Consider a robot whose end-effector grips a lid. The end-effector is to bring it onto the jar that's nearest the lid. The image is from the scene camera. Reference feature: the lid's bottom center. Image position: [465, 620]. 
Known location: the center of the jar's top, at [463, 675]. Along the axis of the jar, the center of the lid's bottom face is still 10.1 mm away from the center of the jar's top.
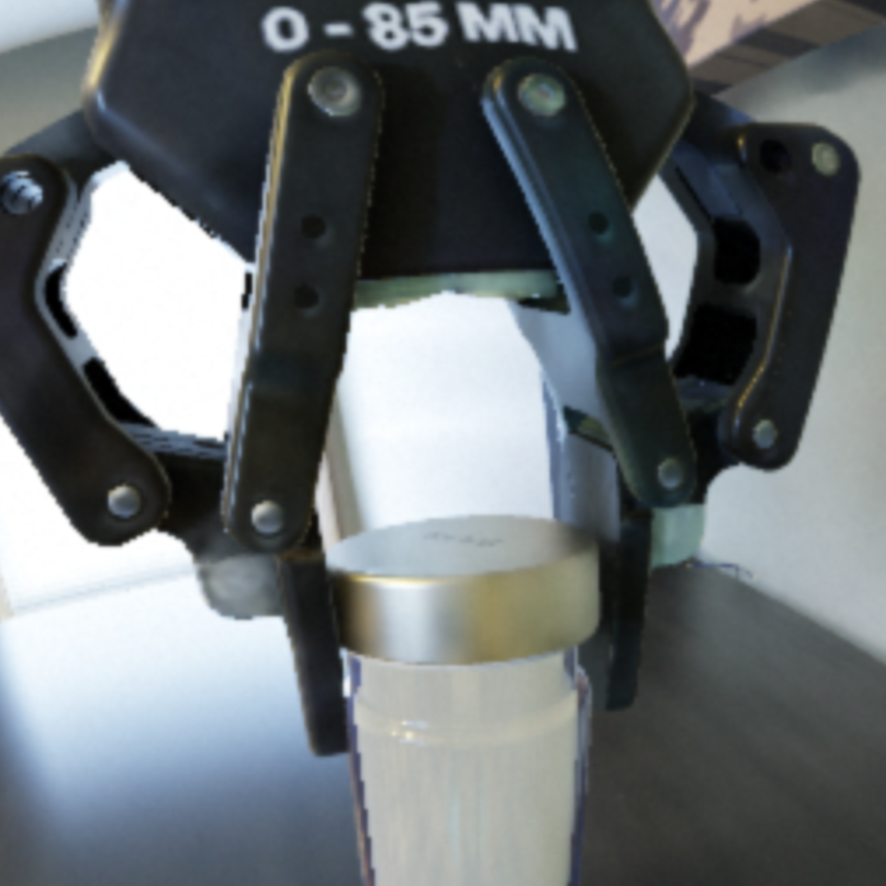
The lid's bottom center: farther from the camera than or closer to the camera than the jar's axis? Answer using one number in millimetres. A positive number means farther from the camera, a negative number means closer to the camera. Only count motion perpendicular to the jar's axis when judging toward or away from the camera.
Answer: -1
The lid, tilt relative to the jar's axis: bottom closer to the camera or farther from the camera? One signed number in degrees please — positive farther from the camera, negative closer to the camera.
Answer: -1
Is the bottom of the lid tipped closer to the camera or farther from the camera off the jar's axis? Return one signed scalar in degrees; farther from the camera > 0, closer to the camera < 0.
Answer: -1
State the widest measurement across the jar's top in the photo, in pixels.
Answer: 242 px
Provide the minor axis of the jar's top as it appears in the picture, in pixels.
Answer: 97 px
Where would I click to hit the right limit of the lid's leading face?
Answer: [597, 614]
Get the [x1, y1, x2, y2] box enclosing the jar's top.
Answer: [344, 632, 586, 731]
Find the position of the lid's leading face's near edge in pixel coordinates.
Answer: [469, 670]
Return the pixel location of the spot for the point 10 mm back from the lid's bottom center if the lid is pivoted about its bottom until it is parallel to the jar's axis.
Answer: [460, 562]
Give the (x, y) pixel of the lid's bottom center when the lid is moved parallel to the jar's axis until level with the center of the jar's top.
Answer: [469, 676]
